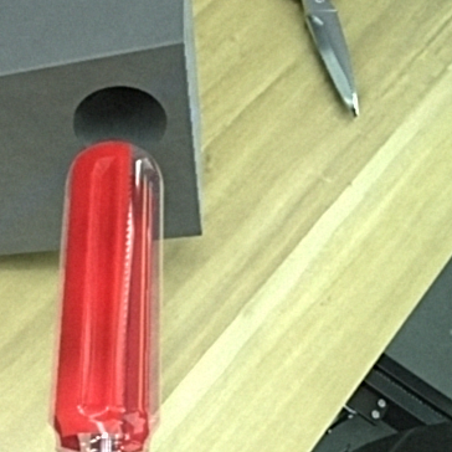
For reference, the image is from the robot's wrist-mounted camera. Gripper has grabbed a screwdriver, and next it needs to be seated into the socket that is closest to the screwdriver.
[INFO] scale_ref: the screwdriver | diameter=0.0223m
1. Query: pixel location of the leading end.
[115, 166]

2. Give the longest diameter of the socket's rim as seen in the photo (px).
94

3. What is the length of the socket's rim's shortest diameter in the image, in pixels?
72

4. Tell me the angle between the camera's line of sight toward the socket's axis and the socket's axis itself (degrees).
47

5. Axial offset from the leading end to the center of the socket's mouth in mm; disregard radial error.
18.7 mm

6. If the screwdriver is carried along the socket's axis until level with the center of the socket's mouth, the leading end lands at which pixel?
[117, 101]

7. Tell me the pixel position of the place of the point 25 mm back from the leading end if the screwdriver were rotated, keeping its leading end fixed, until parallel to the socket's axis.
[111, 261]

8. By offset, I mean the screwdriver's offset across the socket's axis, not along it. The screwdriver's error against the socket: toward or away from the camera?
Toward

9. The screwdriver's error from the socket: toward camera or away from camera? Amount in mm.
Toward camera, 7.3 mm.

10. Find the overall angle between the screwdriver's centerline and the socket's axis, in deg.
0
